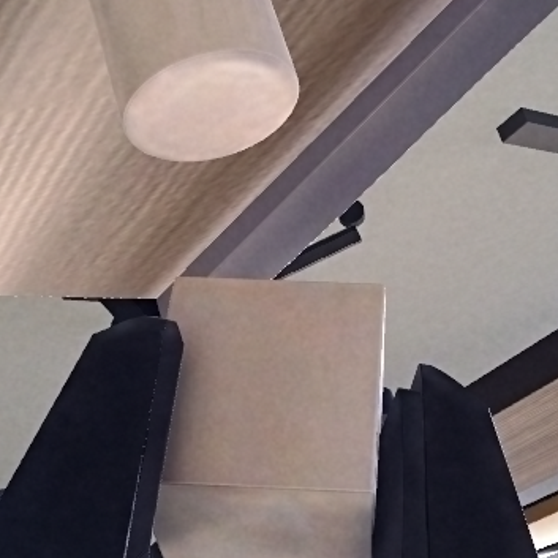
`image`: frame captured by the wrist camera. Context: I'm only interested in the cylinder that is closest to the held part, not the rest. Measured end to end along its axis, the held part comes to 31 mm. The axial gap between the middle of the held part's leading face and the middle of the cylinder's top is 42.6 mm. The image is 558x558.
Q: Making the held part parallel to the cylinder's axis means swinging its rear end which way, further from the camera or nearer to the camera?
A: further

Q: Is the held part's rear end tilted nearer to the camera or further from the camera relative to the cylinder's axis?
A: nearer

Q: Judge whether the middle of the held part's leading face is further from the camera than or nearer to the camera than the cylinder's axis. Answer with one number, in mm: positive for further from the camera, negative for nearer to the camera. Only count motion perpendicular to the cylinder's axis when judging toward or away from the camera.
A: -2

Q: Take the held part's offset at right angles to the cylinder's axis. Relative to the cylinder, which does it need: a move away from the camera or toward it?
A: away

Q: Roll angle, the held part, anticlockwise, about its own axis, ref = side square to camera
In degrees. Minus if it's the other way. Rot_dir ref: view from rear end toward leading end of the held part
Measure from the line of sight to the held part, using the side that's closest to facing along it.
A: 8

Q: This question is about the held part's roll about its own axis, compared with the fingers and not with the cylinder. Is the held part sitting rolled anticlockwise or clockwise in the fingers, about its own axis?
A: anticlockwise

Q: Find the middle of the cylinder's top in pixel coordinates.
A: (213, 112)

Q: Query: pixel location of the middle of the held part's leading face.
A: (286, 340)

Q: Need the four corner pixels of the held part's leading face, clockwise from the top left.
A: (173, 274), (385, 282), (382, 398), (202, 389)

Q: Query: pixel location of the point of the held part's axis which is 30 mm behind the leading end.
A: (262, 530)

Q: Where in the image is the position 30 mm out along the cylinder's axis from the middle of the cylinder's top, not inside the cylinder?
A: (262, 272)

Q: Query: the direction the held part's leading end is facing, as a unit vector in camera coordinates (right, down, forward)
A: [0.07, -0.81, 0.58]

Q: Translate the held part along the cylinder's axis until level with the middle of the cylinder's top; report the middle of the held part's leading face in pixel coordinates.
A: (213, 104)

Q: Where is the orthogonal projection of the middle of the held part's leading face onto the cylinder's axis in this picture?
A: (285, 346)

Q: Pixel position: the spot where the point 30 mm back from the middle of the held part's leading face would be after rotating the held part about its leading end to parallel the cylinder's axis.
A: (346, 537)
